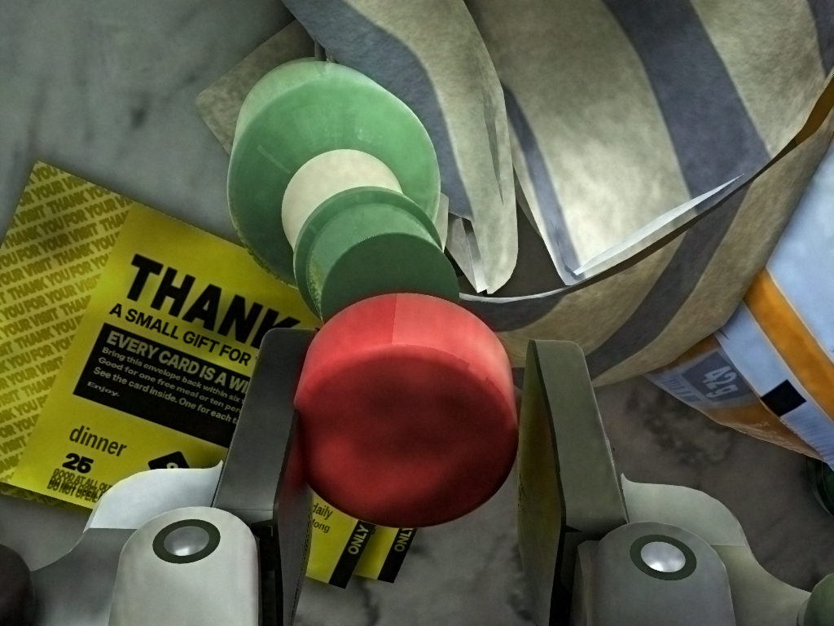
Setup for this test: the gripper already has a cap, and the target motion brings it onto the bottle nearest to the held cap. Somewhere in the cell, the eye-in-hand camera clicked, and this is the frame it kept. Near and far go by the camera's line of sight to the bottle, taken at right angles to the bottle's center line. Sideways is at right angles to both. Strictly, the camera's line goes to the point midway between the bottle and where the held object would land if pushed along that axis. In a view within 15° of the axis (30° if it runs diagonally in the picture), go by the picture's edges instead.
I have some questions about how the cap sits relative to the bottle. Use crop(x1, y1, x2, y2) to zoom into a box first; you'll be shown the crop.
crop(150, 150, 600, 600)
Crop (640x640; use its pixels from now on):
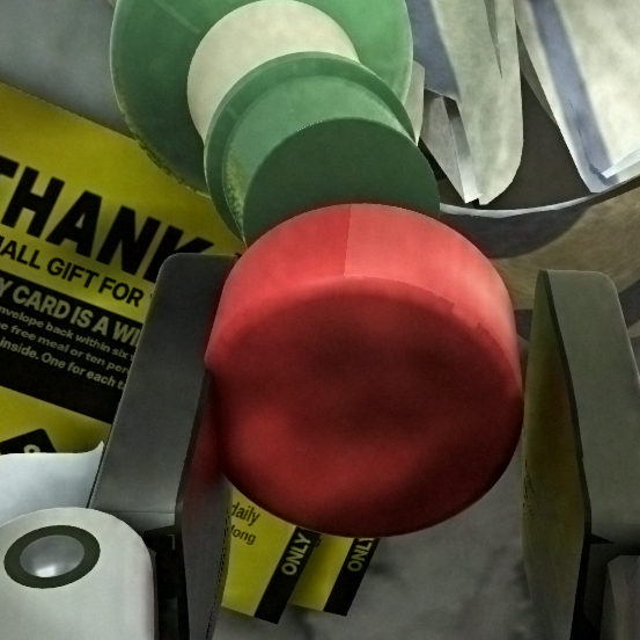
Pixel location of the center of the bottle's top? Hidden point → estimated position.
[342, 215]
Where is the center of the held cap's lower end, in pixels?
[365, 333]
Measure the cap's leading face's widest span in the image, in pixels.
299 px
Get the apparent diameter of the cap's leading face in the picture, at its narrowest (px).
248 px
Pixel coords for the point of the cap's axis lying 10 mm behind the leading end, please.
[361, 398]
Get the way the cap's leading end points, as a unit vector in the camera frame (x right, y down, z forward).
[0.03, -0.46, 0.89]
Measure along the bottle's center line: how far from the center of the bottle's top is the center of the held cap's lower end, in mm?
24.0 mm
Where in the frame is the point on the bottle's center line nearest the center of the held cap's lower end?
[396, 304]
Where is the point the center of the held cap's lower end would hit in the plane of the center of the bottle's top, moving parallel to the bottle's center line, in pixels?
[317, 240]
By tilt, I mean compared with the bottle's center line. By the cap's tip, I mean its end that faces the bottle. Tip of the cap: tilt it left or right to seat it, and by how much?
Left by 16°
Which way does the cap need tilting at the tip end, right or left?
Left
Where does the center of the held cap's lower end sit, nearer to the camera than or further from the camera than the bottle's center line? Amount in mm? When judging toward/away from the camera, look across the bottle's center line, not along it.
Further, 1.0 mm
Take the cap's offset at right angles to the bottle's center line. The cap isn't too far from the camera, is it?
Yes, it is.
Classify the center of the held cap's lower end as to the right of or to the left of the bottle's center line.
Left
